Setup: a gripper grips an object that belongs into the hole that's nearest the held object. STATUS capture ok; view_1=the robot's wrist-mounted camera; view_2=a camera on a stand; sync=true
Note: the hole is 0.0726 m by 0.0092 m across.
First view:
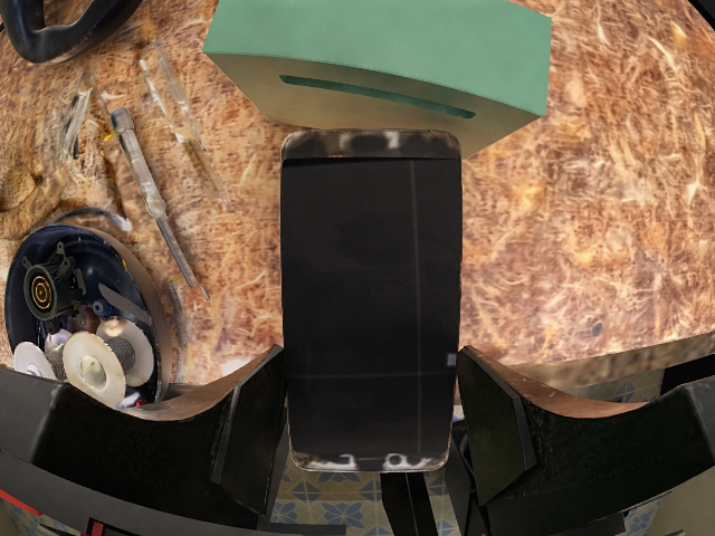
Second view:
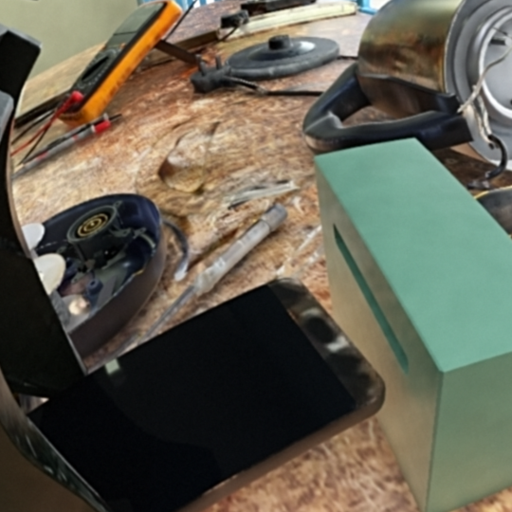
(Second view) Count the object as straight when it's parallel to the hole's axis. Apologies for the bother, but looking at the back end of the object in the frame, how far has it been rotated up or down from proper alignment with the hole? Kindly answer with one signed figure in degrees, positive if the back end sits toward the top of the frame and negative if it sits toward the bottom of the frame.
-6.3°
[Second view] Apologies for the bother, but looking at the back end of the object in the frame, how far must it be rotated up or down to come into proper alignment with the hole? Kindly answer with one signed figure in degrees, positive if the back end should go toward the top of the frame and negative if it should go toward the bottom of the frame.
+6.3°
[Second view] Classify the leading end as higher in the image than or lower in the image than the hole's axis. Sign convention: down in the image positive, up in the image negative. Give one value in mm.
+10.6
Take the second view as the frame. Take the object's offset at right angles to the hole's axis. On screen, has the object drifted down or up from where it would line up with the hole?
Down
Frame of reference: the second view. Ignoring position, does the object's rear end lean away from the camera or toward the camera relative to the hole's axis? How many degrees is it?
toward, 9.8°
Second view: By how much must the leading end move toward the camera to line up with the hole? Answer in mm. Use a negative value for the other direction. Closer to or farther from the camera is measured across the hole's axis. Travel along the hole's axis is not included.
+10.6
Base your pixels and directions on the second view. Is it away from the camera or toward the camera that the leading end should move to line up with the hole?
toward
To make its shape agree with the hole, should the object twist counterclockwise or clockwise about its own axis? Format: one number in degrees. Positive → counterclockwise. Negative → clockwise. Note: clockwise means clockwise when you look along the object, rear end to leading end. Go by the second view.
-1.2
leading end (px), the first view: [371, 130]
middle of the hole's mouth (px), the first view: [377, 93]
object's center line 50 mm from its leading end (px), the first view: [371, 255]
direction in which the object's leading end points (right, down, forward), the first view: [0.00, -1.00, -0.09]
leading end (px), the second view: [338, 330]
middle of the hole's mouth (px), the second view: [365, 289]
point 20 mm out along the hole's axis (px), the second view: [305, 307]
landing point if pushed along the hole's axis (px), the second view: [367, 321]
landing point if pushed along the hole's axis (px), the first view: [376, 106]
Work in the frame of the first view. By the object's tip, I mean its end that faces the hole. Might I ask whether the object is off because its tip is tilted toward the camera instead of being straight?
No
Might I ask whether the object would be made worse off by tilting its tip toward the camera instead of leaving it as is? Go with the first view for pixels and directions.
No
